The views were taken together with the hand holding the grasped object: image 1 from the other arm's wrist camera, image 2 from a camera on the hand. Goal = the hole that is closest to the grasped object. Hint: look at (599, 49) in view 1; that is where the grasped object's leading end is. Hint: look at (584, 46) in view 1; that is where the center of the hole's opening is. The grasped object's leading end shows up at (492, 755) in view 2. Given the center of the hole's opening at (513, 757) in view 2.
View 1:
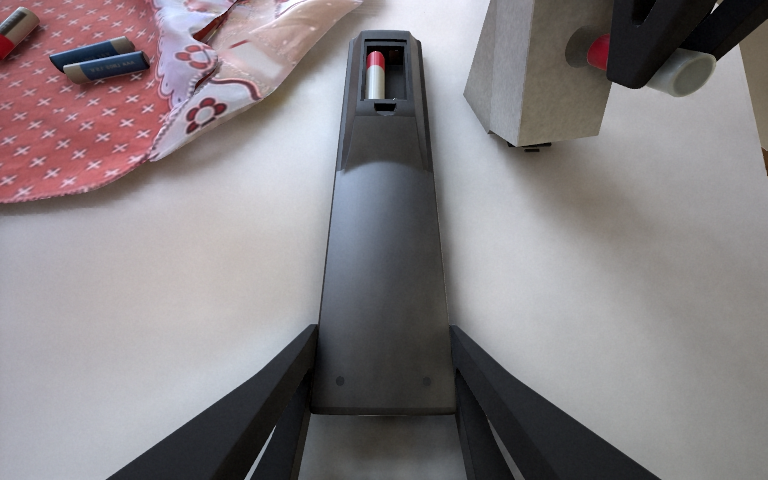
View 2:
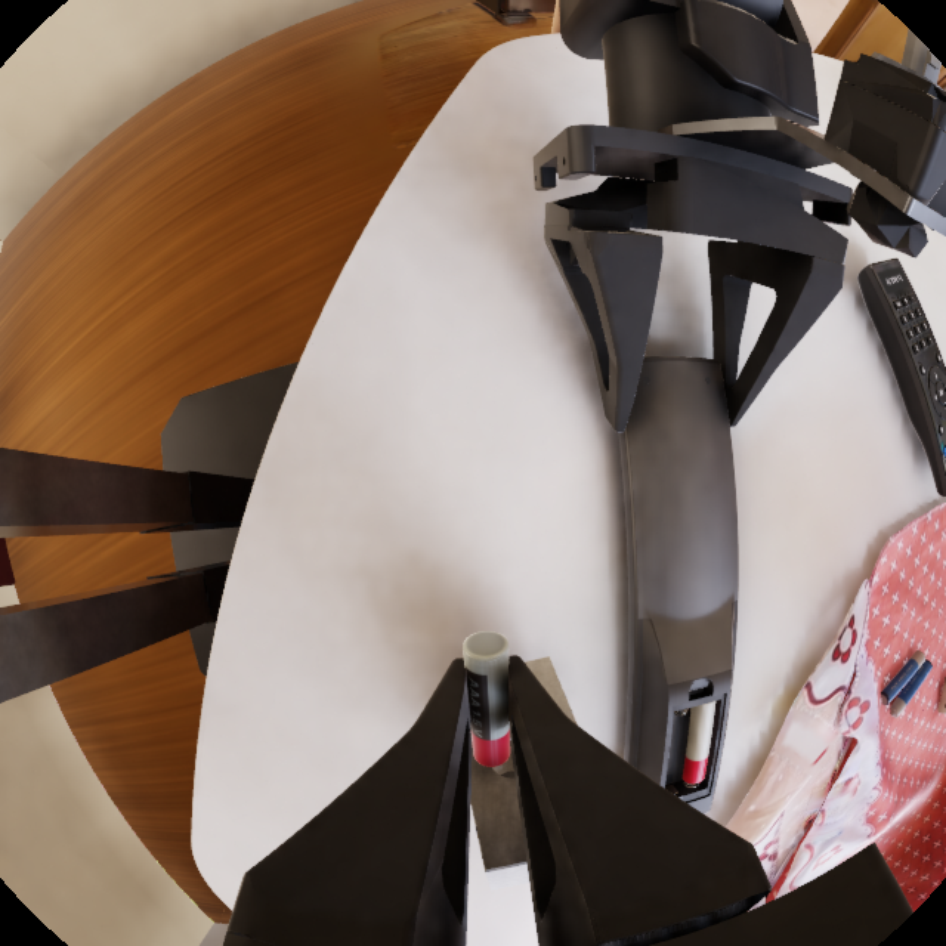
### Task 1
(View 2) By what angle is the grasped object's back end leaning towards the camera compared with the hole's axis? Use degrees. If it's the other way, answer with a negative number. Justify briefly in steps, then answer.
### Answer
Leading end at (492, 755)
30 mm back along its center line: (488, 686)
If it were straight, that would be at (486, 702)
The difference has a component of 15.9 px further from the camera
At about 3.37 px/mm, that's 15.9 / 3.37 = 4.7 mm
Its back end leans asin(4.7 / 30) = 9° that way, so its leading end points nearer to the camera
Answer: -9
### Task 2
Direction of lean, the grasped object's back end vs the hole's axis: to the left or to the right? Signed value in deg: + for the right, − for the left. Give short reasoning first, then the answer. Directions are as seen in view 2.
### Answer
Leading end at (492, 755)
30 mm back along its center line: (488, 686)
If it were straight, that would be at (486, 702)
The difference has a component of 1.9 px to the right
At about 4.25 px/mm, that's 1.9 / 4.25 = 0.4 mm
Its back end leans asin(0.4 / 30) = 1° that way, so its leading end points to the left
Answer: +1
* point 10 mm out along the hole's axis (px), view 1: (601, 45)
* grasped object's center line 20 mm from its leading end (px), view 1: (633, 59)
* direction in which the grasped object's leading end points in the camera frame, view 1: [0.01, -0.67, 0.75]
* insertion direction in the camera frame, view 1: [-0.01, -0.54, 0.84]
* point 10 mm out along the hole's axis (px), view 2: (513, 742)
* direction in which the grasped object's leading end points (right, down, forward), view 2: [0.06, 0.95, 0.30]
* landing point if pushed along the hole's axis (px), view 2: (492, 756)
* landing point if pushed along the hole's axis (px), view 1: (599, 49)
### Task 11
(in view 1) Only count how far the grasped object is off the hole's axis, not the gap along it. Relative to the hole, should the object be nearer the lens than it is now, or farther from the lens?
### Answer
Nearer
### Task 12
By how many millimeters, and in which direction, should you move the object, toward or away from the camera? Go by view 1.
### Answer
6.0 mm toward the camera
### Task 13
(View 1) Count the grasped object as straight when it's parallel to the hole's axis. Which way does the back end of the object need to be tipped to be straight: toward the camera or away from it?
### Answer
The back end needs to be tipped away from the camera.
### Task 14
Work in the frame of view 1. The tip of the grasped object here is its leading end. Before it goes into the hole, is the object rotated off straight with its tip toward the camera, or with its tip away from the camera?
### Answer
It's rotated with its tip away from the camera.
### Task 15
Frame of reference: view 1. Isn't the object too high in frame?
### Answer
No
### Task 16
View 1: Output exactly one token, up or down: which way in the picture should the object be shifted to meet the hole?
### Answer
up
